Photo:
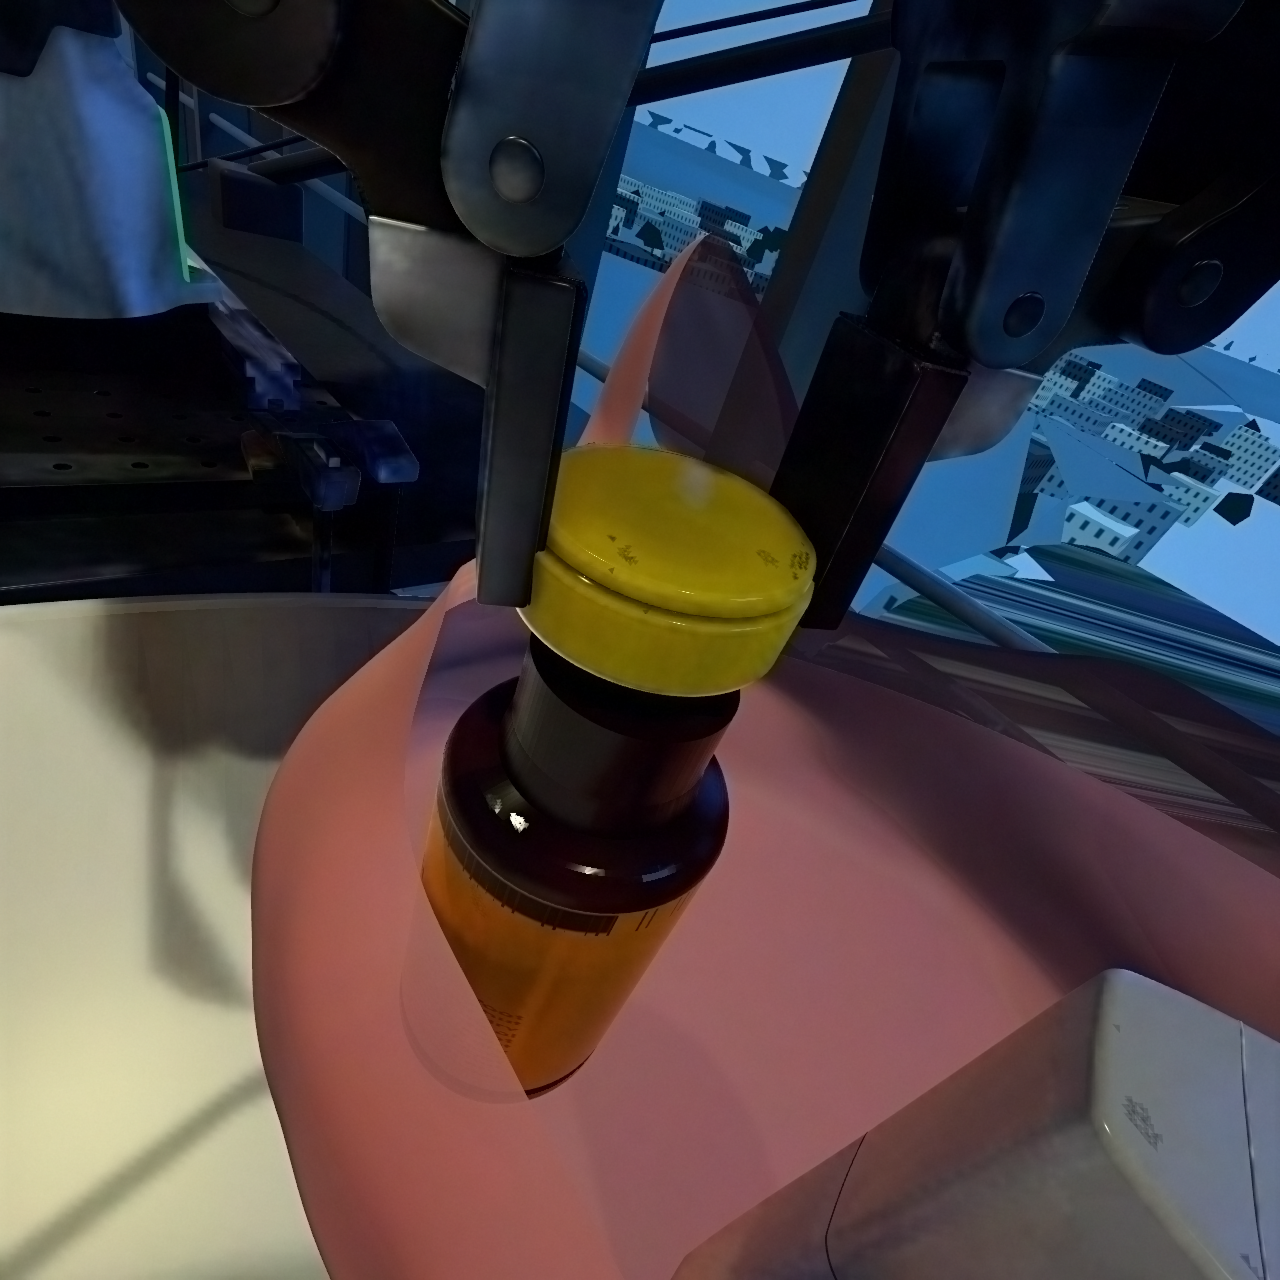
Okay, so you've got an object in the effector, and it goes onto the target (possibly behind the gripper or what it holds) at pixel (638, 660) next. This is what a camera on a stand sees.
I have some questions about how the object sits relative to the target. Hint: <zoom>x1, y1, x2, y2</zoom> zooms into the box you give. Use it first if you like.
<zoom>470, 420, 880, 830</zoom>
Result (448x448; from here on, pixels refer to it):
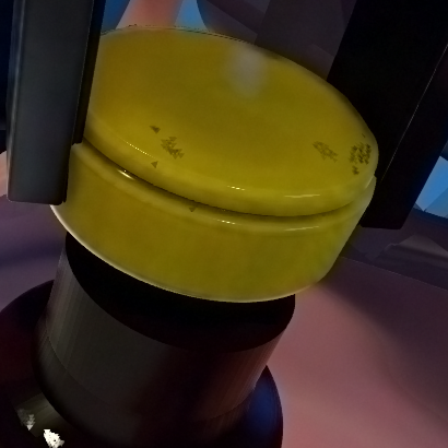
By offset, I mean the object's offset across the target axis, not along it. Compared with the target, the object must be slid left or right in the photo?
Right
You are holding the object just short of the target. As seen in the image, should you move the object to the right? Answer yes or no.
Yes
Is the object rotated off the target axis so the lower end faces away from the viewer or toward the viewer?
Away
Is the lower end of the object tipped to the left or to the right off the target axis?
Right
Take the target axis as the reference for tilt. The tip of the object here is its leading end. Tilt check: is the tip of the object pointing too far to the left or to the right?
right
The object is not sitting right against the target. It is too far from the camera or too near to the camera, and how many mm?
Too far from the camera, by 4.8 mm.
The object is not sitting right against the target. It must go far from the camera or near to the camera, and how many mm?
Near to the camera, by 4.8 mm.
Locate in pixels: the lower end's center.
[195, 194]
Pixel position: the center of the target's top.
[183, 262]
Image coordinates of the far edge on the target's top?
[206, 203]
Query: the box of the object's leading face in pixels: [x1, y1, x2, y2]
[42, 113, 340, 301]
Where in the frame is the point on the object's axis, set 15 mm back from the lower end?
[228, 93]
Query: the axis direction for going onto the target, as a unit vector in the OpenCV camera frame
[-0.30, 0.76, 0.58]
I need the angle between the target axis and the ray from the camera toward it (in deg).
53.2°
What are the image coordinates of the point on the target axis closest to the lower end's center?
[201, 217]
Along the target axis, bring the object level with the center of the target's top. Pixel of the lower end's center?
[178, 238]
